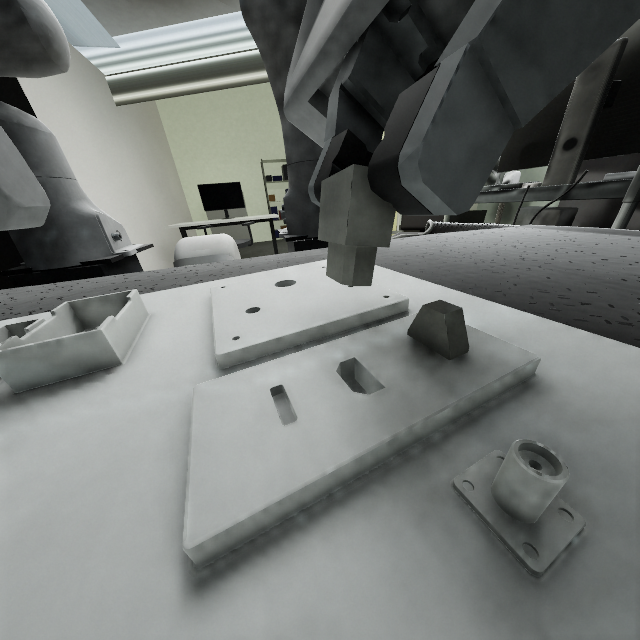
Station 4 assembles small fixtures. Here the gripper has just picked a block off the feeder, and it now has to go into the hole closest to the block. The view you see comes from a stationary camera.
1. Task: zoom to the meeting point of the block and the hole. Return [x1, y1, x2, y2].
[150, 80, 530, 460]
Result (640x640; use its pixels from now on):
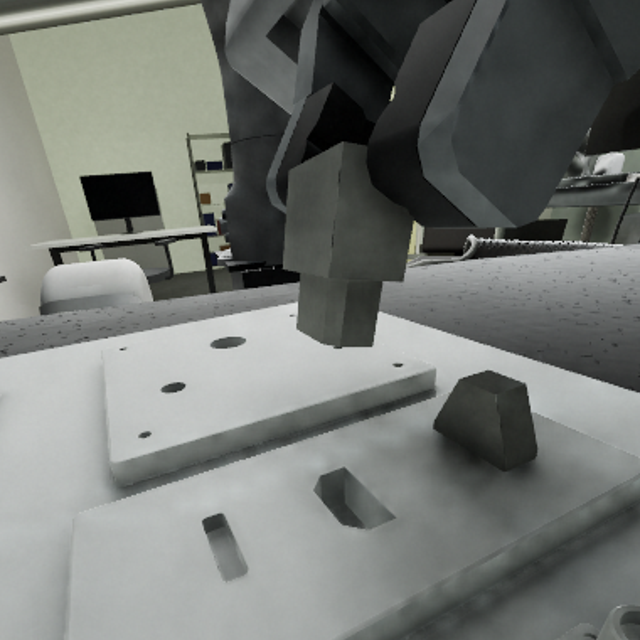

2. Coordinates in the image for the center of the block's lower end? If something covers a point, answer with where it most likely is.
(329, 336)

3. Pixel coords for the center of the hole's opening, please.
(347, 497)

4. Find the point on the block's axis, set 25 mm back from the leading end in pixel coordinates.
(347, 174)

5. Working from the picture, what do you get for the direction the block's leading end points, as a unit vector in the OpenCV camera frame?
[-0.07, 0.93, 0.36]

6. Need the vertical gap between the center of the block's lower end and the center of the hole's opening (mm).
34 mm

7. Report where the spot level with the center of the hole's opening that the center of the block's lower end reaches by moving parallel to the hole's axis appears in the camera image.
(333, 486)

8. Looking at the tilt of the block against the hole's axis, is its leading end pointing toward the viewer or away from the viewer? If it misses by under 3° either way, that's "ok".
Toward

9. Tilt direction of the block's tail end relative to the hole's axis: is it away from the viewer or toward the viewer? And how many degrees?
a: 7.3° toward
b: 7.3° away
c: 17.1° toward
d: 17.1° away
b

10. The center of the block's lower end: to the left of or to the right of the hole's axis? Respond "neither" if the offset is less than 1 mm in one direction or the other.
Left

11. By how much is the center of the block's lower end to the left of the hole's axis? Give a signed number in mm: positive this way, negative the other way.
3

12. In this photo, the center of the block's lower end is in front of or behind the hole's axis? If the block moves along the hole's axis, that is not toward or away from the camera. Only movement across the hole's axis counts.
Behind

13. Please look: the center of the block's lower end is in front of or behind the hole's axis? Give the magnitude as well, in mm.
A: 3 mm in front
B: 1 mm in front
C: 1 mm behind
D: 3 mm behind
D
